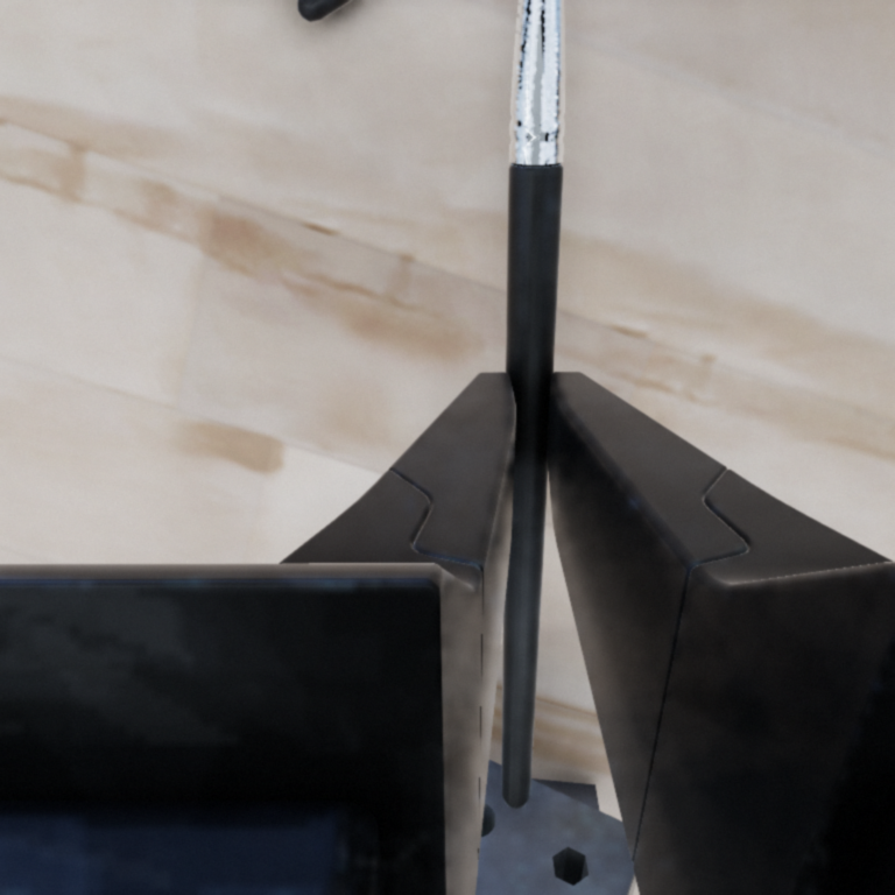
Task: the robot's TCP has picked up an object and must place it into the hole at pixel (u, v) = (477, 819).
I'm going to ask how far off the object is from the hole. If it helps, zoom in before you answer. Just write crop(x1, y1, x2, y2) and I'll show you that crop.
crop(400, 650, 640, 890)
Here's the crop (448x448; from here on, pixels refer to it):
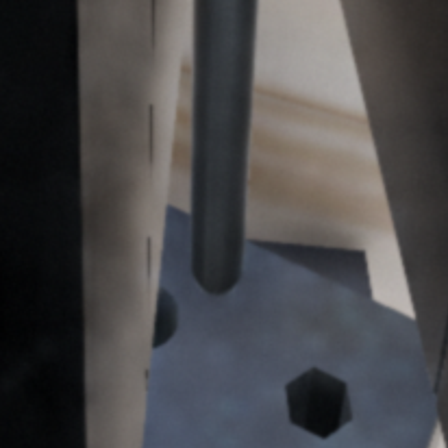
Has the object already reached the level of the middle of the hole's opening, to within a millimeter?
no
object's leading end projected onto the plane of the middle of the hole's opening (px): (214, 322)
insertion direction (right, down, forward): [0.02, 0.79, 0.61]
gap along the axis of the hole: 6.9 mm
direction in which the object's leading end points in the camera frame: [0.02, 0.89, 0.45]
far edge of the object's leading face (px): (216, 265)
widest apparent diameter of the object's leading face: 47 px
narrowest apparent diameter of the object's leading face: 39 px
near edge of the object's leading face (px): (216, 304)
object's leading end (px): (216, 284)
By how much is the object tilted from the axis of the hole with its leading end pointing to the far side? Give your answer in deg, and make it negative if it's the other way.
-11.1
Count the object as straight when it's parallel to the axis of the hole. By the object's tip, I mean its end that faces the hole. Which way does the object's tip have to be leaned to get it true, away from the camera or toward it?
Away
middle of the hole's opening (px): (144, 315)
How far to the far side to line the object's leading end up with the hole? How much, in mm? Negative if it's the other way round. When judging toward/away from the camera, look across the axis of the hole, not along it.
0.3
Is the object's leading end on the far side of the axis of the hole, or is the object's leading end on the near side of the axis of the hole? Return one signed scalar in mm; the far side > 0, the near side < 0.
-0.3
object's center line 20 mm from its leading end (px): (220, 123)
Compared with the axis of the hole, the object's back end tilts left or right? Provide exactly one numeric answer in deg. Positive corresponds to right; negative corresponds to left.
-0.9
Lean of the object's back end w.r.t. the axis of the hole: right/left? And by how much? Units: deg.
left, 0.9°
